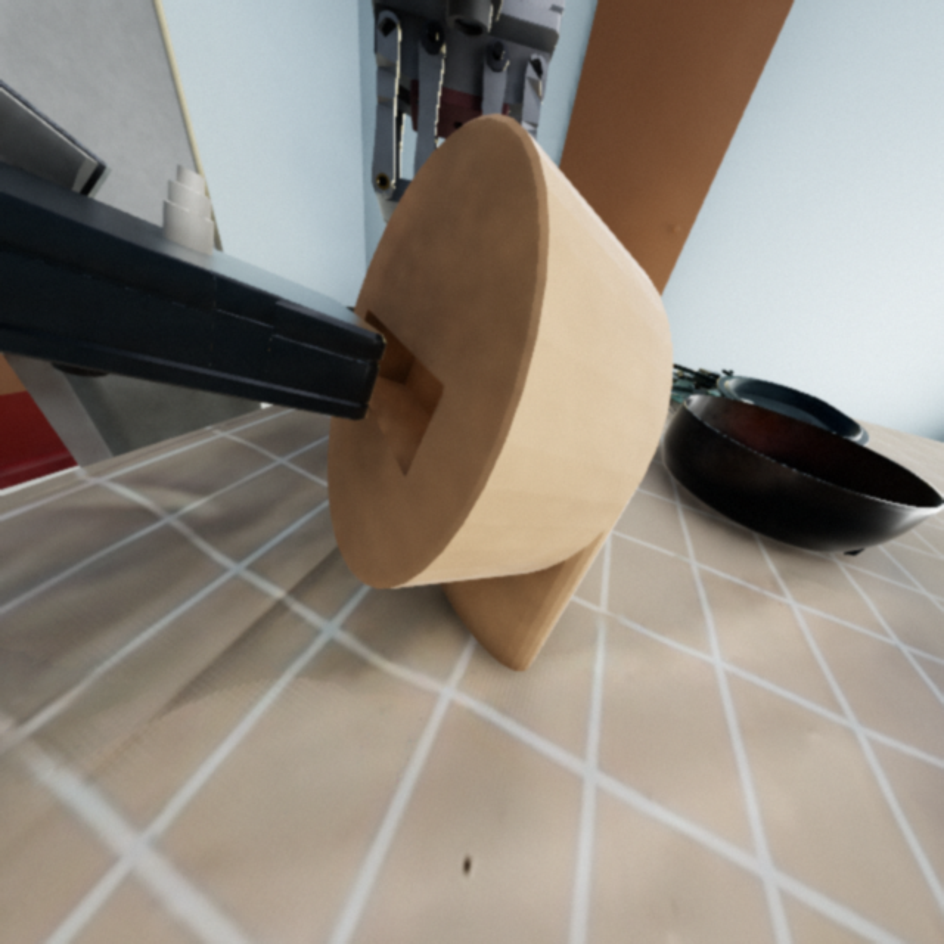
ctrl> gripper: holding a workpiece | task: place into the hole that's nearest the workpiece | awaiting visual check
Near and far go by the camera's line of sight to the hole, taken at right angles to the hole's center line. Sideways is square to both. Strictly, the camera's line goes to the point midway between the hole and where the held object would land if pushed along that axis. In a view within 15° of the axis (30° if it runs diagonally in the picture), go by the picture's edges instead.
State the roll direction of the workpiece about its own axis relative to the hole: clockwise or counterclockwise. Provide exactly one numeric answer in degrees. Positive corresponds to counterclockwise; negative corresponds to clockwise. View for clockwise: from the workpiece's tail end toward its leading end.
4
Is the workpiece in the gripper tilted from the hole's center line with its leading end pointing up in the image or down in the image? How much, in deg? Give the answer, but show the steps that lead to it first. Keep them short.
Leading end at (348, 346)
30 mm back along its center line: (171, 287)
If it were straight, that would be at (172, 282)
The difference has a component of 5.8 px down in the image
At about 6.06 px/mm, that's 5.8 / 6.06 = 1.0 mm
Its tail end leans asin(1.0 / 30) = 2° that way, so its leading end points up in the image
So: 2 degrees up
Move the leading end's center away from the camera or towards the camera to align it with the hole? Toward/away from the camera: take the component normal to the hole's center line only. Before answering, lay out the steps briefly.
Leading end at (348, 346), hole at (382, 373)
Gap along the axis ≈ 6.9 mm
Pushed straight in, it lands at (376, 357)
Its miss has a component of 9.0 px away from the camera
Scale that way ≈ 1.31 px/mm
Offset = 9.0 / 1.31 = 6.9 mm
So: Towards
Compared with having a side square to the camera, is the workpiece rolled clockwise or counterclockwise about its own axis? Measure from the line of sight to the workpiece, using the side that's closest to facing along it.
Clockwise
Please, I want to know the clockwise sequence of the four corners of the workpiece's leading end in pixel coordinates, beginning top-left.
(335, 299), (392, 339), (368, 423), (325, 350)
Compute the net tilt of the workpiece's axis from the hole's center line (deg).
2
